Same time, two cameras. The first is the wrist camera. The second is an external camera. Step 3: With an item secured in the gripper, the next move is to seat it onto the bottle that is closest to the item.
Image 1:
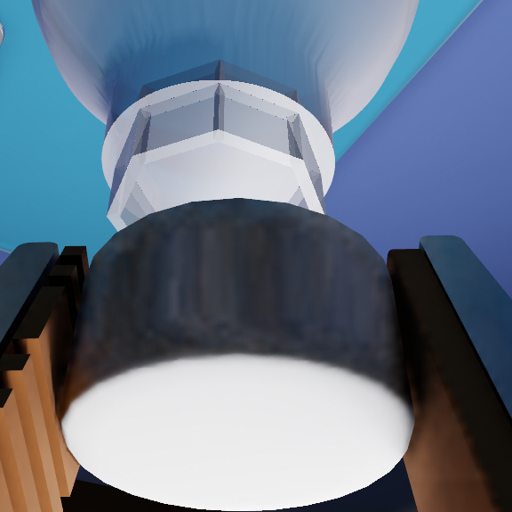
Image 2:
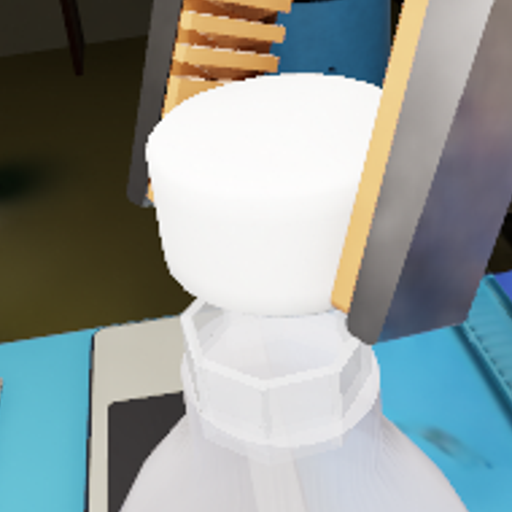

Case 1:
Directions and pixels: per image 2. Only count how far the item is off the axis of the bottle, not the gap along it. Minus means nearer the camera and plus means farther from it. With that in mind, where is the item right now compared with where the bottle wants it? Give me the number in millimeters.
-0.8 mm
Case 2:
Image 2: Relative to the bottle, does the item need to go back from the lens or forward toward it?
Back from the lens, 0.8 mm.
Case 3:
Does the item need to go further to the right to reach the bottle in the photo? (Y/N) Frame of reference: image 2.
N
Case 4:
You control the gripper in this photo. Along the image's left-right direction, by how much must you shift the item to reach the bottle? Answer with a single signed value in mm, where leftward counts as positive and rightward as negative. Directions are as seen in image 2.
+2.7 mm
